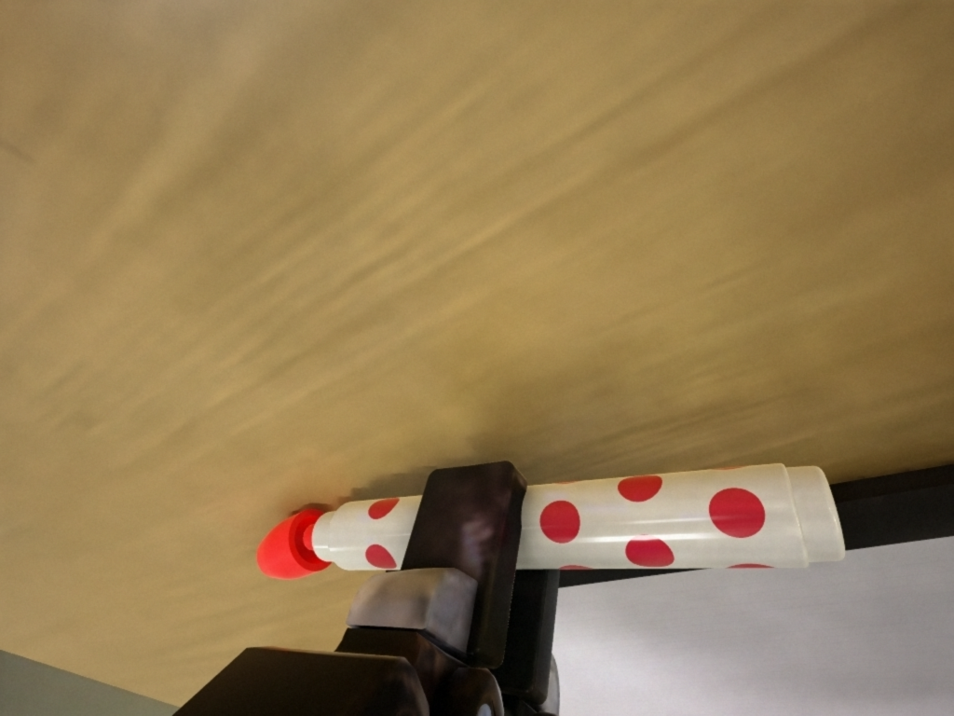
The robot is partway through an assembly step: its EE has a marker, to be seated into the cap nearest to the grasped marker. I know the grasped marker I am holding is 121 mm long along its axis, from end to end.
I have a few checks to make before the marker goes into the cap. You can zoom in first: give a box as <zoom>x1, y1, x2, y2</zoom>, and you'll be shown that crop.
<zoom>220, 440, 450, 670</zoom>
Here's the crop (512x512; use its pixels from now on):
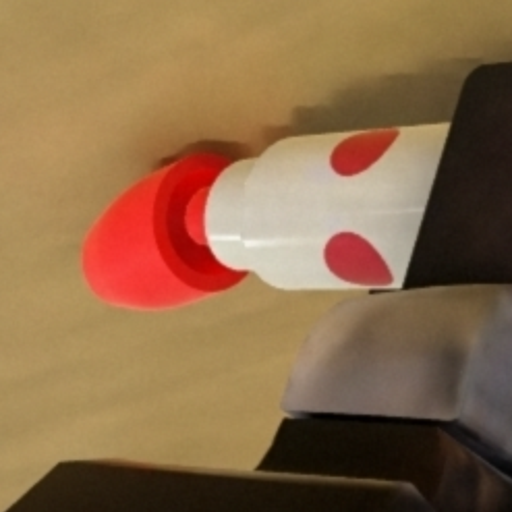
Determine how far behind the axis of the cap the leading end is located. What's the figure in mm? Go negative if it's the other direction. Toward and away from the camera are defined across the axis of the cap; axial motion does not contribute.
-4.6
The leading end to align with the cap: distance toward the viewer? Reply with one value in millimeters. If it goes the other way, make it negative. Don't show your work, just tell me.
-4.6
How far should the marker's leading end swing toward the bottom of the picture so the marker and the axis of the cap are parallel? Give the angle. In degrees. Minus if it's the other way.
14
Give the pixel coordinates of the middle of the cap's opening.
x=210, y=220
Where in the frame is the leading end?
x=200, y=215
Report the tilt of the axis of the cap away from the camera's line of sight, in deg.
40°
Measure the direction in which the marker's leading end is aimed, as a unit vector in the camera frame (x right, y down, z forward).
[-0.87, 0.20, 0.46]
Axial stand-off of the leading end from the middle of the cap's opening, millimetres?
3.9 mm
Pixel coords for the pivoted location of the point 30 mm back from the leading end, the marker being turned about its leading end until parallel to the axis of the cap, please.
x=371, y=143
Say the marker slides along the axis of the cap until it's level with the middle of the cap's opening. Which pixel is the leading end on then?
x=180, y=224
